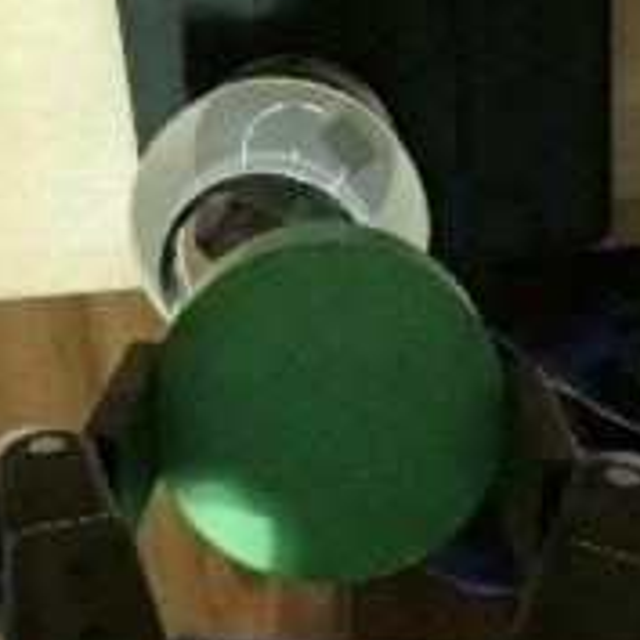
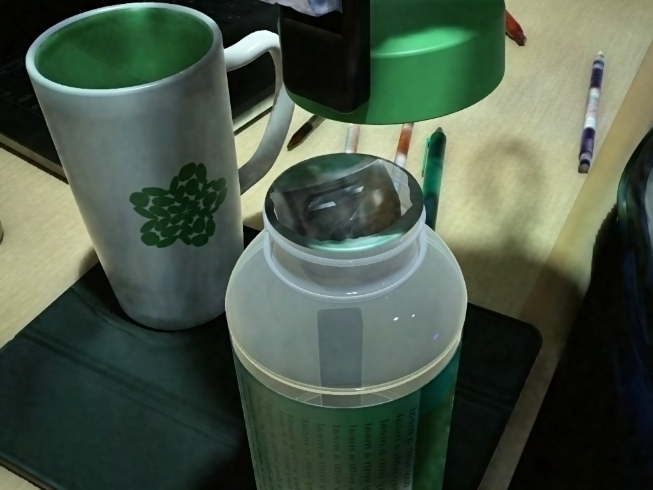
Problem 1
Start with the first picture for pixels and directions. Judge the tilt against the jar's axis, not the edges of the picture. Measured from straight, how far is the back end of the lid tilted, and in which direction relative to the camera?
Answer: 5°, toward the camera

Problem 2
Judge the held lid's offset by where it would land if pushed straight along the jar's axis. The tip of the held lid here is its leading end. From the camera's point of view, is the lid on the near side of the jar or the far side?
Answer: The far side.

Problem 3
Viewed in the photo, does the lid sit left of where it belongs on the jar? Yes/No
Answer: No

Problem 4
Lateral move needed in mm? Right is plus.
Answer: -15.0 mm

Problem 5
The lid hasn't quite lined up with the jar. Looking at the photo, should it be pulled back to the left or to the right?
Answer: It should be pulled back to the left.
